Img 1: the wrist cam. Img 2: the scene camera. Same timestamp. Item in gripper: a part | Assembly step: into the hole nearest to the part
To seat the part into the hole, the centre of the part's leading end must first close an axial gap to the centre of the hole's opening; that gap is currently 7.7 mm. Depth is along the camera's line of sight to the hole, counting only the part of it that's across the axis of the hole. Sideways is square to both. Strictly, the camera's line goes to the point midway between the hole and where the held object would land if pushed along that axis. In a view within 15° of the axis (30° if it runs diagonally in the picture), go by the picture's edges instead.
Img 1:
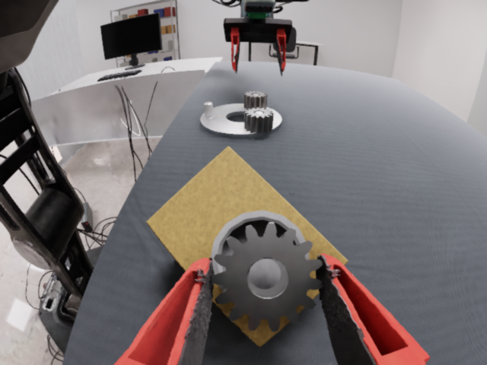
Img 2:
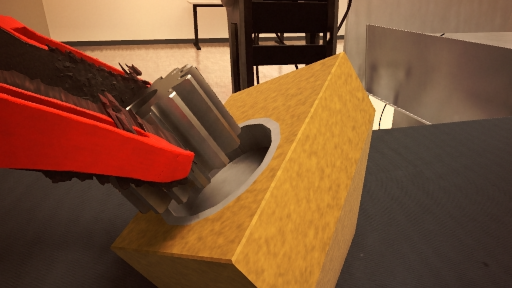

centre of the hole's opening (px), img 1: (259, 259)
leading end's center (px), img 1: (264, 273)
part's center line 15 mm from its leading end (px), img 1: (266, 276)
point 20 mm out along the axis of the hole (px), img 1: (259, 260)
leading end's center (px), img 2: (189, 164)
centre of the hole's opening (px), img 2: (218, 165)
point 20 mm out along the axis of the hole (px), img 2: (181, 123)
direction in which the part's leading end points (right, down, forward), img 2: [0.53, 0.73, 0.44]
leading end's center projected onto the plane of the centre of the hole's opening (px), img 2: (203, 180)
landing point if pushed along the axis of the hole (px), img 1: (264, 272)
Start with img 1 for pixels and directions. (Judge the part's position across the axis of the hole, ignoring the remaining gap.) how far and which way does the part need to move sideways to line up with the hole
2.3 mm left
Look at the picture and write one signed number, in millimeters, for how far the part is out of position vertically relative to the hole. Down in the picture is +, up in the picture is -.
+6.8 mm
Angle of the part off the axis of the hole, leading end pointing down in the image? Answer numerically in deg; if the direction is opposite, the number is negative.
1
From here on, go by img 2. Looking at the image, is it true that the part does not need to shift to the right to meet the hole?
No
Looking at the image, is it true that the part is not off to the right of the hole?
Yes
